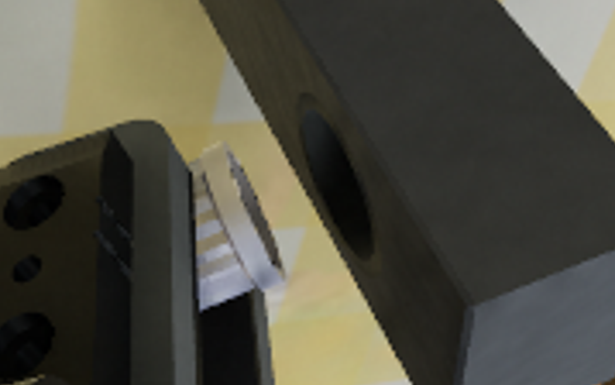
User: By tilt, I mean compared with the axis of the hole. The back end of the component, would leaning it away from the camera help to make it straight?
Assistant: No
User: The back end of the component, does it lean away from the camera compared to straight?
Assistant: Yes
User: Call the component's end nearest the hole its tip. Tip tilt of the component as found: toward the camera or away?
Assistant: As found, the tip is tilted 15° toward the camera.
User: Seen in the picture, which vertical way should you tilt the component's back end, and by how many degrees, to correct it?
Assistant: Up, 3°
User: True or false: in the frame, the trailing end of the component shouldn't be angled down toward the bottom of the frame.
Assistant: True
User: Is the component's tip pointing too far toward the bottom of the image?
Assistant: No
